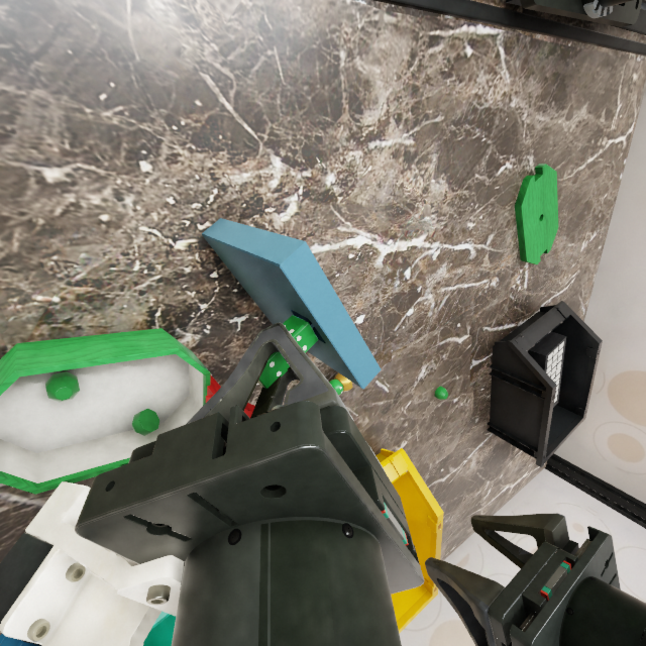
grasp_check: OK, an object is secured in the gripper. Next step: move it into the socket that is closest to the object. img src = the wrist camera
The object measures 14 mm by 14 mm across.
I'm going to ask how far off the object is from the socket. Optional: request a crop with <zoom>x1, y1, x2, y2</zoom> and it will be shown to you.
<zoom>250, 290, 360, 400</zoom>
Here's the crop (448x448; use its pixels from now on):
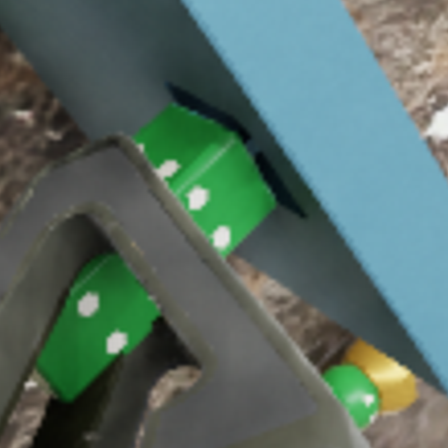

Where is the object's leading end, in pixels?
[226, 151]

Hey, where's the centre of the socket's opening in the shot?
[233, 148]

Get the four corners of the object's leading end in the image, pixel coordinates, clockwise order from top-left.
[169, 96], [237, 127], [283, 206], [215, 173]

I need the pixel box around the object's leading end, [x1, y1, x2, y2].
[169, 96, 283, 206]

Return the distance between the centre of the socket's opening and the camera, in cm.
19.6 cm

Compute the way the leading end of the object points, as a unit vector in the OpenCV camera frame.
[0.67, -0.66, 0.34]

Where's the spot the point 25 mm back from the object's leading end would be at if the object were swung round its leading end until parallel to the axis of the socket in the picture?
[81, 294]

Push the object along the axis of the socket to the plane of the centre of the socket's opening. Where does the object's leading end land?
[235, 142]

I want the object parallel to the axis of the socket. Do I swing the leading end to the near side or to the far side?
near side

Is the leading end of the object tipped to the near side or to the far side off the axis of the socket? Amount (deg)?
far side, 6°

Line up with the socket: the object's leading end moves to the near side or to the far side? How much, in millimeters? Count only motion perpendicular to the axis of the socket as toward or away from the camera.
Unclear from this view: somewhere between 2 mm to the near side and 9 mm to the far side. I'd look again from closer, or from another side.
